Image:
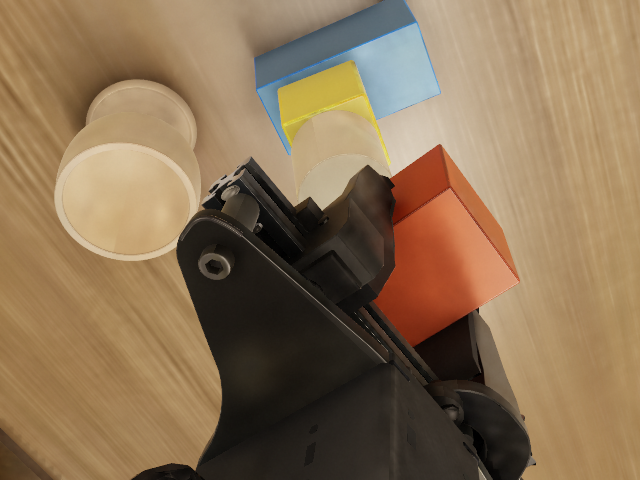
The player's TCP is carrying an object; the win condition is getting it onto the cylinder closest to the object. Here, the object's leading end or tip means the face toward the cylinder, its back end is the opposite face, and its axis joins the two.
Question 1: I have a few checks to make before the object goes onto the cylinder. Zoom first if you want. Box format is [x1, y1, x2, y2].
[200, 30, 520, 350]
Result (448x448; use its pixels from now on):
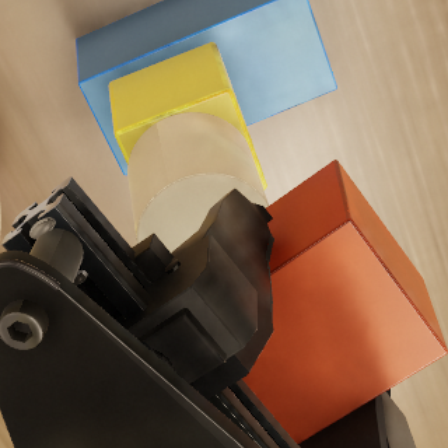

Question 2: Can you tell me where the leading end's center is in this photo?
[249, 307]

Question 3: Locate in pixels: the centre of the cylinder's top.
[205, 234]

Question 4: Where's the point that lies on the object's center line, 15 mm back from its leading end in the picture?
[249, 344]

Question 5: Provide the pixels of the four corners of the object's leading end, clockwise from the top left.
[79, 336], [335, 157], [426, 278], [172, 439]

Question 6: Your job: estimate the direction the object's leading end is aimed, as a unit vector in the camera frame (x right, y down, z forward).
[0.06, -0.42, 0.90]

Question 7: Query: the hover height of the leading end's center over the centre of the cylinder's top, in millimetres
30

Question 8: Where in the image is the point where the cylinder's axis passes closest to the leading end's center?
[224, 315]

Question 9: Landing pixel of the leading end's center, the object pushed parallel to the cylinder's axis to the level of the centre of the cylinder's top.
[227, 227]

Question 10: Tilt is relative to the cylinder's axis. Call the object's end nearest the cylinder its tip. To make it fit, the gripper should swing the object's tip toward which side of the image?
Left

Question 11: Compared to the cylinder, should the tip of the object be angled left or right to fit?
Left.

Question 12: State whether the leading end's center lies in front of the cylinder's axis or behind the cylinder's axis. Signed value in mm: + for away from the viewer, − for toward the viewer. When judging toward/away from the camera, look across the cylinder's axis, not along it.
0

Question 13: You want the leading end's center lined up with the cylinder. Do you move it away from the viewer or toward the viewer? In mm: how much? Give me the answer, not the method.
0 mm

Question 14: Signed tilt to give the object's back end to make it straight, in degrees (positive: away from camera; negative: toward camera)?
+12°

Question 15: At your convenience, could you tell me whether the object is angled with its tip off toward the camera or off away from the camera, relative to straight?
Away

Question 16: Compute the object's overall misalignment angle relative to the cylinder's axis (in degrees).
13
